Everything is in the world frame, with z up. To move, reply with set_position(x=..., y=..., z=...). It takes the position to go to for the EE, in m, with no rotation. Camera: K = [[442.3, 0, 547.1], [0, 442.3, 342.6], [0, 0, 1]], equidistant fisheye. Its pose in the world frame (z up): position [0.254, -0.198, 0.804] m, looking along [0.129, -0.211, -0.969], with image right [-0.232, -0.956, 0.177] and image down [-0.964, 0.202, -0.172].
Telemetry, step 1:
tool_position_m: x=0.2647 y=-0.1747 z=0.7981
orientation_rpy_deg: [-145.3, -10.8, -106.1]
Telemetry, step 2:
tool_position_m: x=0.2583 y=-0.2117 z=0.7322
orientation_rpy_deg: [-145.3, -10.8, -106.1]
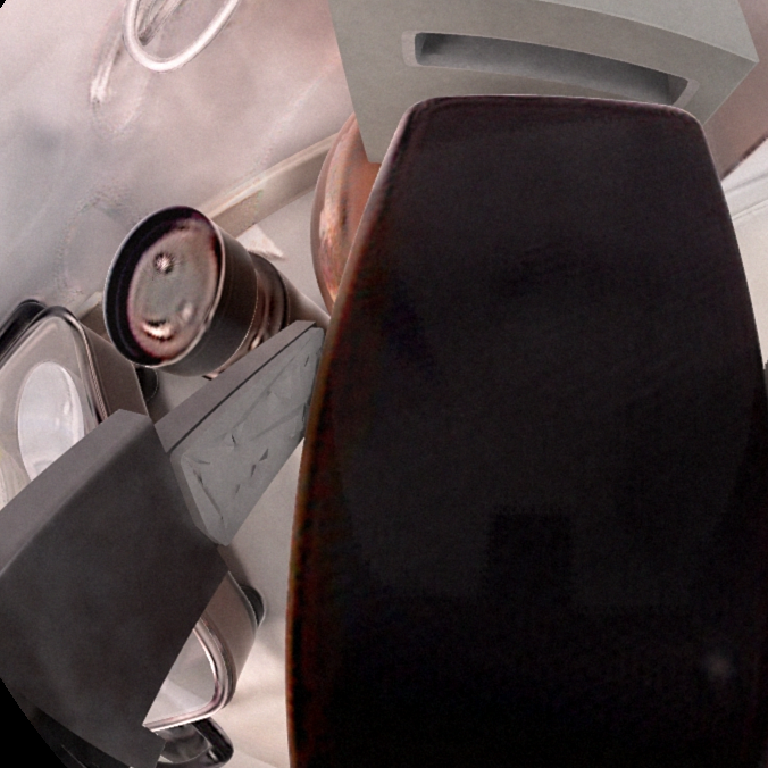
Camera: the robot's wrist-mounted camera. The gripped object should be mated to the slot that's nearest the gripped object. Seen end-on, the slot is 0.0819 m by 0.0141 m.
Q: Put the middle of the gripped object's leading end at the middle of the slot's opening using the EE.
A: set_position(x=0.2770, y=-0.2174, z=0.7296)

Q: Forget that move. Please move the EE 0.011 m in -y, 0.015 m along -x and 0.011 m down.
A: set_position(x=0.2433, y=-0.2227, z=0.7212)
